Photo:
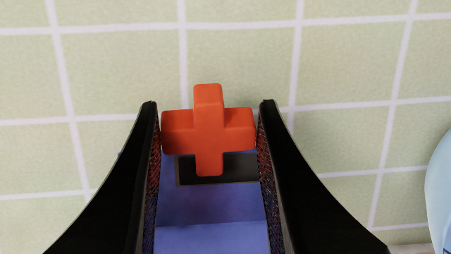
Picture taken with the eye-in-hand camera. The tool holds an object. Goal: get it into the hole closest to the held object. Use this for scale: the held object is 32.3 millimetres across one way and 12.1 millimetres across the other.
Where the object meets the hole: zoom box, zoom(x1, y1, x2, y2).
zoom(90, 34, 310, 254)
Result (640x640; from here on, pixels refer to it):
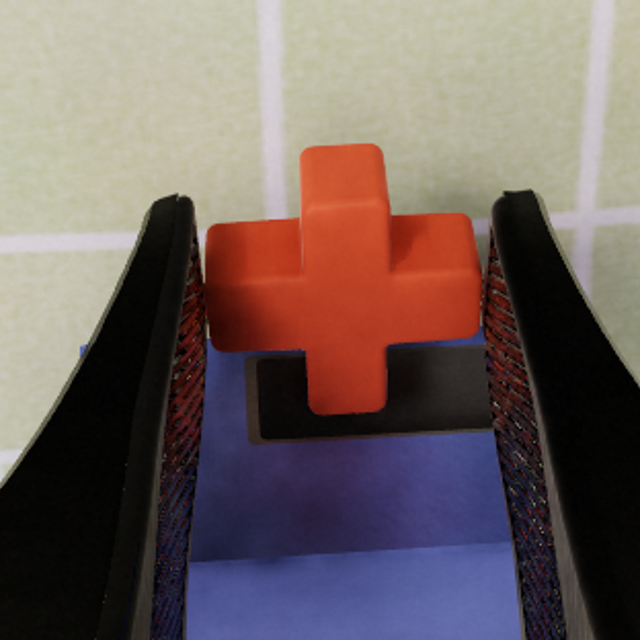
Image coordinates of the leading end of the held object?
(345, 383)
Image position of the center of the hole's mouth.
(387, 392)
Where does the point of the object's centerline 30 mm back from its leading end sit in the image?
(344, 194)
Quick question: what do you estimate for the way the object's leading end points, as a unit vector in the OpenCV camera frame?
[-0.02, 0.77, 0.64]
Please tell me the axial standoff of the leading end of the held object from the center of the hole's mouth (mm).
1.4 mm
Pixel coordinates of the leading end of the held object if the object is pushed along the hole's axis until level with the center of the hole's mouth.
(345, 390)
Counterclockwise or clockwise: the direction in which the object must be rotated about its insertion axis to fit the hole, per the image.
counterclockwise
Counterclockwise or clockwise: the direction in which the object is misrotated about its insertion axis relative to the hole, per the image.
clockwise
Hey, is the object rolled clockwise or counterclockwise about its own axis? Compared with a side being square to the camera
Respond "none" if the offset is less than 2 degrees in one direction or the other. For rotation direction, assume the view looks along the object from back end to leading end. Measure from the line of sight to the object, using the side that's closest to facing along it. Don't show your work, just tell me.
Counterclockwise
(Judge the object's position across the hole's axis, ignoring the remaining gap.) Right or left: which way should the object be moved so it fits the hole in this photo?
right
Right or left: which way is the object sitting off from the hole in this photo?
left
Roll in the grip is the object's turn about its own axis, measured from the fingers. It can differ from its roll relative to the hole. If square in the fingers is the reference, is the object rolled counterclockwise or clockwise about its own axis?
Counterclockwise
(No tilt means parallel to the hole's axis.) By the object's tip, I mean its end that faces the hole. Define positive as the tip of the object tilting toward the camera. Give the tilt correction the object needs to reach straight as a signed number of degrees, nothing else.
-8
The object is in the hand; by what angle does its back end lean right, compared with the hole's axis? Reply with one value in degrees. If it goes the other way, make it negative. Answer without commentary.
-2
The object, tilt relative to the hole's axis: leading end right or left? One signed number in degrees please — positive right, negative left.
+2
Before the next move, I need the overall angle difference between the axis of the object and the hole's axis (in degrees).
8 degrees
